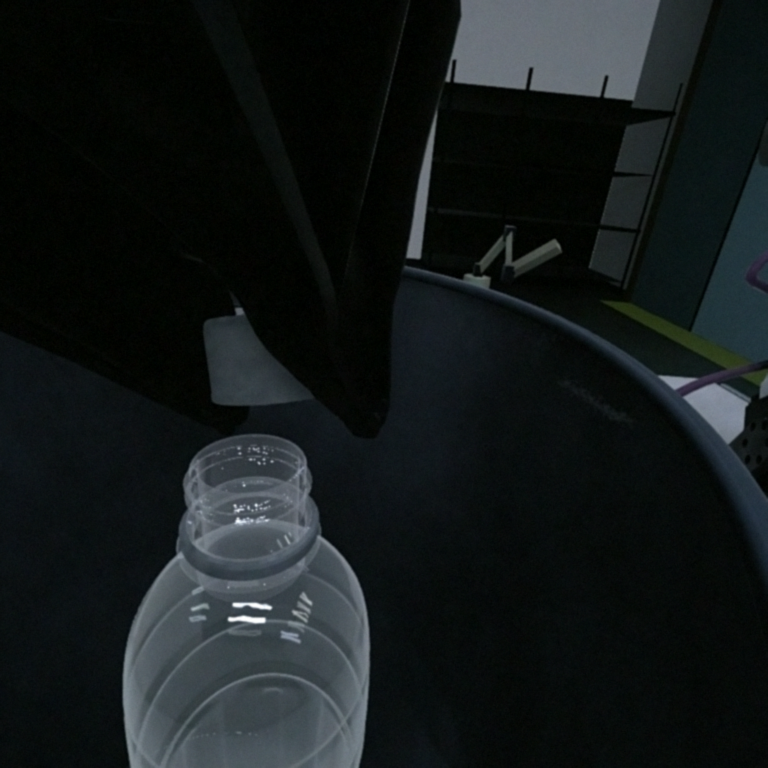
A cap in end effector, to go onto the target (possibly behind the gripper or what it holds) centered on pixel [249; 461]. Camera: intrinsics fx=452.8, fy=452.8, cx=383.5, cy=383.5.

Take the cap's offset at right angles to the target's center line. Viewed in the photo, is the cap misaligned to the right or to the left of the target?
Right
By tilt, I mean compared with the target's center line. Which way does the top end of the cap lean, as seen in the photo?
Left
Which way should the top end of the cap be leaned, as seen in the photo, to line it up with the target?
Right
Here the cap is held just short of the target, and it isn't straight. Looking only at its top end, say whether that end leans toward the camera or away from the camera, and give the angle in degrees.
Away from the camera, 17°
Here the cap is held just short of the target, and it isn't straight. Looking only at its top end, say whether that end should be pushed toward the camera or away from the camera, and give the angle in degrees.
Toward the camera, 17°
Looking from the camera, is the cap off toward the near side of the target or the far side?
Far side
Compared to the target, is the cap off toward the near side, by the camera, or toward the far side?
Toward the far side, 2.0 mm.
